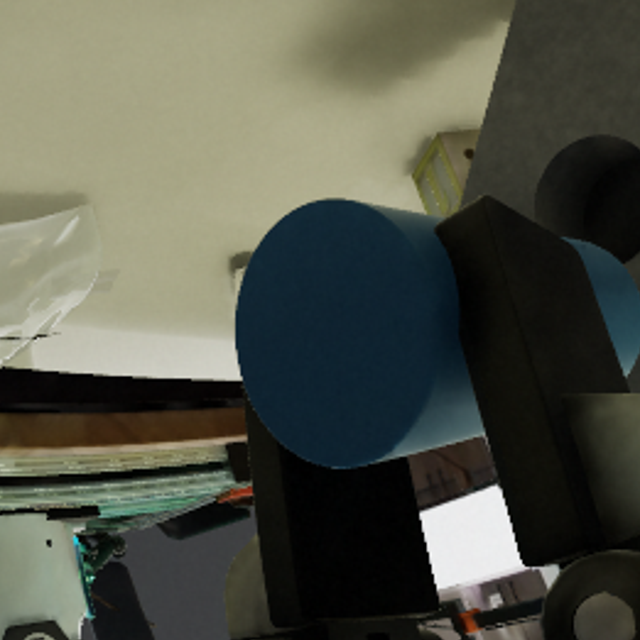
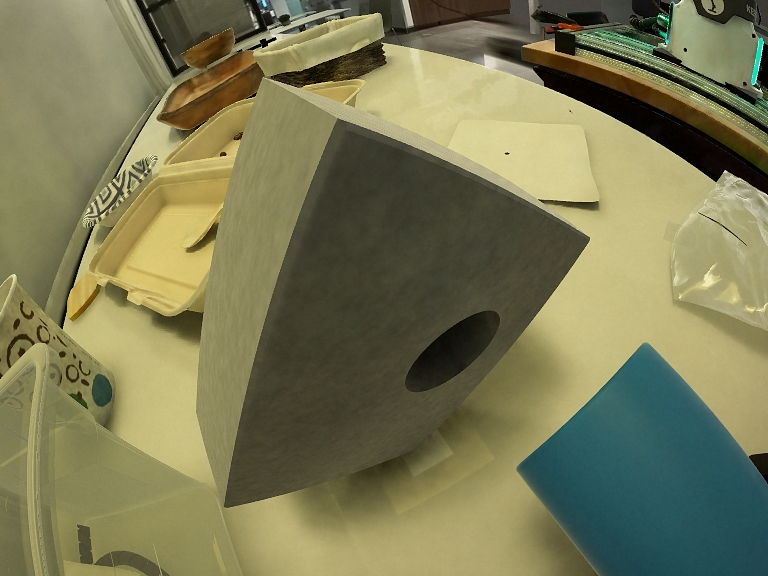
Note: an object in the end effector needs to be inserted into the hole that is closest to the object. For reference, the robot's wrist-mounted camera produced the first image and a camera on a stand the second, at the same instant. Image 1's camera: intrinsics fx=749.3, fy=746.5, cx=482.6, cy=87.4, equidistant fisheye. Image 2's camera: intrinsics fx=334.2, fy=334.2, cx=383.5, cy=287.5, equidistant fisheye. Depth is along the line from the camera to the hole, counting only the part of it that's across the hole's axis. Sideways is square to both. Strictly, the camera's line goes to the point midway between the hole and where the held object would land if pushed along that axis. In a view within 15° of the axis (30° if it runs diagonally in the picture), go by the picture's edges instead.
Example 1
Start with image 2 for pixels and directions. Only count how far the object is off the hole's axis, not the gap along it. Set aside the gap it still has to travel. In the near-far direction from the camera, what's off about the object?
It's too near the camera.
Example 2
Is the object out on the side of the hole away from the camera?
No
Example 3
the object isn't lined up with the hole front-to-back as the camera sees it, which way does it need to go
back, away from the camera
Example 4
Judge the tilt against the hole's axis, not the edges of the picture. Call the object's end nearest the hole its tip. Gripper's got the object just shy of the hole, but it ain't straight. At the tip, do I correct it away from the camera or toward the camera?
Toward
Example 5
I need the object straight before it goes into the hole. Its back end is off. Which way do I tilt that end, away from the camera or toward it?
Away from the camera.
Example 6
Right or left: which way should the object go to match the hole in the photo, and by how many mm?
Left, 12.2 mm
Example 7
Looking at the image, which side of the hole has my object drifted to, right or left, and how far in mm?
Right, 12.2 mm
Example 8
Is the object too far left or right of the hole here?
right
